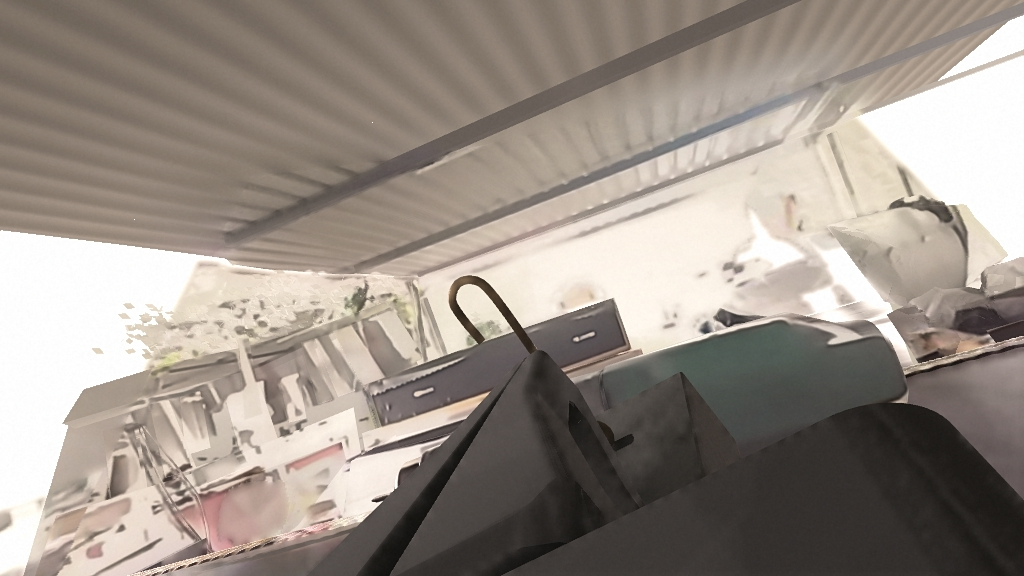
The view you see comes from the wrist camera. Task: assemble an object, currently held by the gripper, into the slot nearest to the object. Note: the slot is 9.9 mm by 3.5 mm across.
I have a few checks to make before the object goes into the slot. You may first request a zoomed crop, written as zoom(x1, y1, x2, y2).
zoom(540, 410, 640, 510)
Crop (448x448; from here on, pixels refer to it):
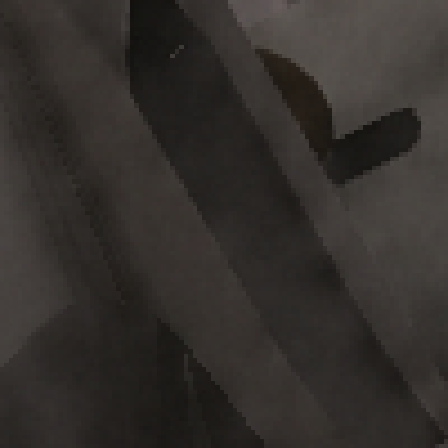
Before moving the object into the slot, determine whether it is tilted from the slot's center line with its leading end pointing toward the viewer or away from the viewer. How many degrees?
11° toward
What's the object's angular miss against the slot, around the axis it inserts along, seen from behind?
7 degrees clockwise
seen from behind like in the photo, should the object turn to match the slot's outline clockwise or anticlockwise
anticlockwise
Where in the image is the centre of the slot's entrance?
(337, 162)
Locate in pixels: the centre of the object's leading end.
(301, 185)
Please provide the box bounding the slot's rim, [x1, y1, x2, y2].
[255, 106, 422, 219]
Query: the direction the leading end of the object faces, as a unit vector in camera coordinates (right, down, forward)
[0.61, 0.79, 0.08]
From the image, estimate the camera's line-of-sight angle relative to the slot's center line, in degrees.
57
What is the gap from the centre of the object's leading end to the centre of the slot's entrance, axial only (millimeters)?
0.4
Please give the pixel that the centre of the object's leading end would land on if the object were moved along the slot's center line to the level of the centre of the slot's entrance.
(306, 190)
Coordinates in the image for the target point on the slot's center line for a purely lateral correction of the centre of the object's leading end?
(333, 156)
